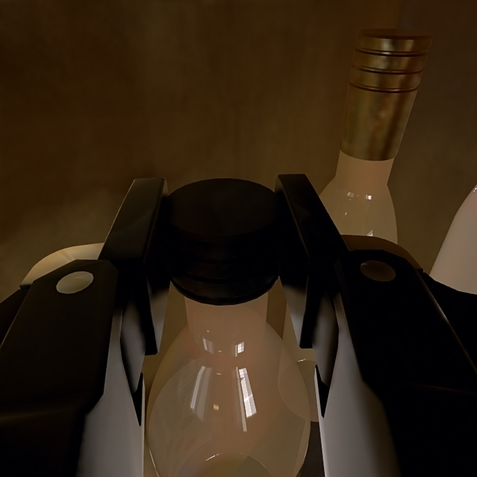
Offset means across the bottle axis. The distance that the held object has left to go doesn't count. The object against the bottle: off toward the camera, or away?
toward the camera

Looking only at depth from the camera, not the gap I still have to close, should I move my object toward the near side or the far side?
Toward the far side.

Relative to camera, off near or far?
Near

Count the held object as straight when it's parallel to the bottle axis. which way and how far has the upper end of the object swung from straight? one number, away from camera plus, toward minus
+2°

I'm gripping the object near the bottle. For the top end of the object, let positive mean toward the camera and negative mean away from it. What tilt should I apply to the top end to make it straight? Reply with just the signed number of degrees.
2

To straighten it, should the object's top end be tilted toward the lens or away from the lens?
Toward the lens, 2 degrees.
